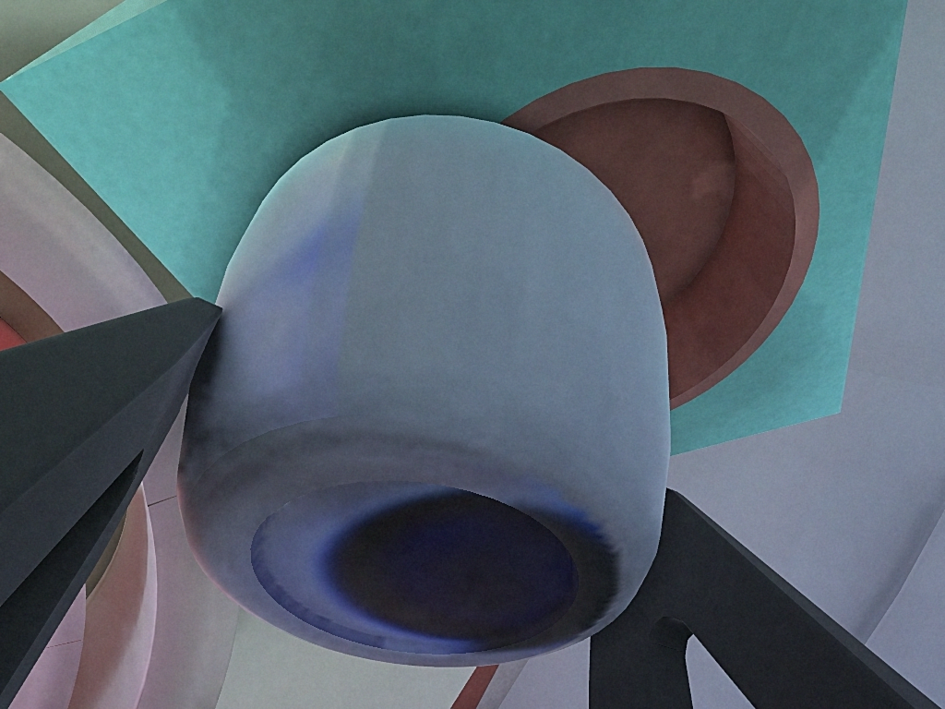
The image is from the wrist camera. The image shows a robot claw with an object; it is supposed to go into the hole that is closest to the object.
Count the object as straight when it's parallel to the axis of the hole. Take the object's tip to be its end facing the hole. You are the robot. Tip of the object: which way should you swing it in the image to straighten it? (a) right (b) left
b
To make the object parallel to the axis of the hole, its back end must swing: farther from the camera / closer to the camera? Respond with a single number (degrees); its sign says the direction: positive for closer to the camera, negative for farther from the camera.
-3.8
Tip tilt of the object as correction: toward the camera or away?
As correction, the tip should be tilted 3.8° toward the camera.
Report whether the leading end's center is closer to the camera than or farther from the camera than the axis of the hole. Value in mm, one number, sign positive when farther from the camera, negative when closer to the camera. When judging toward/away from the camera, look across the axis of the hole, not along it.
-9.1
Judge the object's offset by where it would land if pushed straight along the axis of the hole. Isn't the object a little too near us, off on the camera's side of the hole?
Yes
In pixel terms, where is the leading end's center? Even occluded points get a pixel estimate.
(438, 343)
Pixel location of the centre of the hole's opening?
(593, 310)
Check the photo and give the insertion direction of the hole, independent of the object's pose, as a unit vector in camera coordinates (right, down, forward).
[-0.07, -0.69, 0.72]
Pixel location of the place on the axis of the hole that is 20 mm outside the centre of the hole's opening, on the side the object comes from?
(623, 396)
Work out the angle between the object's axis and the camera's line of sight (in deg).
41.0°
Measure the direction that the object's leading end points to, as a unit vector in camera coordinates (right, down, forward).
[0.05, -0.67, 0.75]
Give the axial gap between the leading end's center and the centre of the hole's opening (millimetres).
10.3 mm
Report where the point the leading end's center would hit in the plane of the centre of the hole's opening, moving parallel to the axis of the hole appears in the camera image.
(436, 300)
